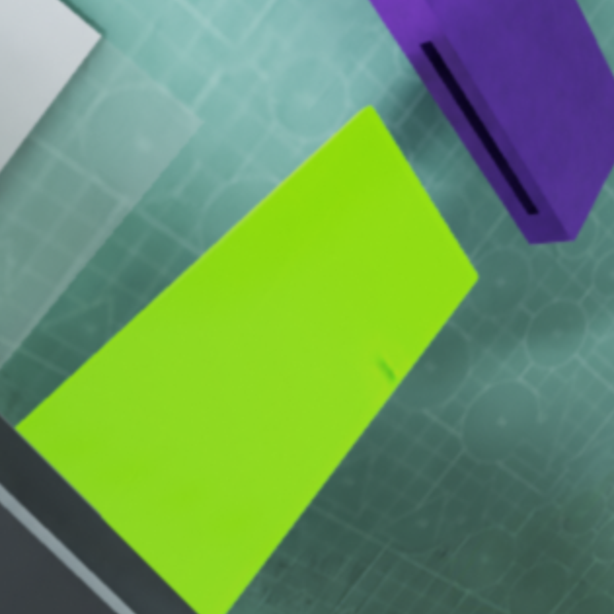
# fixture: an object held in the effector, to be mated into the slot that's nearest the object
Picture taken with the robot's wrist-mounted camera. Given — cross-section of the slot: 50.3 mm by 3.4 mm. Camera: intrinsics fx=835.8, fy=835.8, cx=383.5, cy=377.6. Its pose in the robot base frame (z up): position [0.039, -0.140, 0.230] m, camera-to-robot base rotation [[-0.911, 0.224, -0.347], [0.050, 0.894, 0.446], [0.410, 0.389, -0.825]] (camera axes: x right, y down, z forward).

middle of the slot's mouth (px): (483, 134)
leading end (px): (424, 195)
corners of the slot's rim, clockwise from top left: (419, 44), (430, 40), (539, 213), (528, 214)
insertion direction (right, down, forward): [0.47, -0.79, 0.39]
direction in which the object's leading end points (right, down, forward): [0.51, -0.66, 0.55]
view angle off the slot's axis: 49.6°

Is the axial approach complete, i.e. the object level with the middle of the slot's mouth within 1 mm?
no
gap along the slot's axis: 11.6 mm
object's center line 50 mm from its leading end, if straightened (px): (320, 359)
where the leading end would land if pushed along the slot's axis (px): (445, 162)
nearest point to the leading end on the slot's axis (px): (461, 170)

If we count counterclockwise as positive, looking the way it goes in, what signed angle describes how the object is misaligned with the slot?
6.4°

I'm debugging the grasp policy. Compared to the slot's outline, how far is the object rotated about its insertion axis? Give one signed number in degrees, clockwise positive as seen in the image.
-6.4°

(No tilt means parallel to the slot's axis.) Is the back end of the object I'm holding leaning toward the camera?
Yes.

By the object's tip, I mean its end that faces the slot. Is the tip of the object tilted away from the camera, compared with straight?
Yes

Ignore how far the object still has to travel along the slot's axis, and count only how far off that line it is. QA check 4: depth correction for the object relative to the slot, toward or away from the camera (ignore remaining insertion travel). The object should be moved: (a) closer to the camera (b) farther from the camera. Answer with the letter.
a

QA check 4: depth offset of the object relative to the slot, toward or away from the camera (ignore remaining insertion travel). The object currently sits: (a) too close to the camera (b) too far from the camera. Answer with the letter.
b

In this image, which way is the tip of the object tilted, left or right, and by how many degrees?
Right, 6.7 degrees

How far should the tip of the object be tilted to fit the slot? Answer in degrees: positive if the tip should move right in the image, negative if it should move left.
-6.7°

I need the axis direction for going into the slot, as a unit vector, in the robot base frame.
[-0.74, -0.51, -0.44]

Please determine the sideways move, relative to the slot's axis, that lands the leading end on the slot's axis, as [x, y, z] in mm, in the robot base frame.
[-2.5, -8.3, 13.8]

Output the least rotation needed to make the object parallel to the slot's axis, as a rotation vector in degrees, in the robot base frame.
[-7, 1, 10]
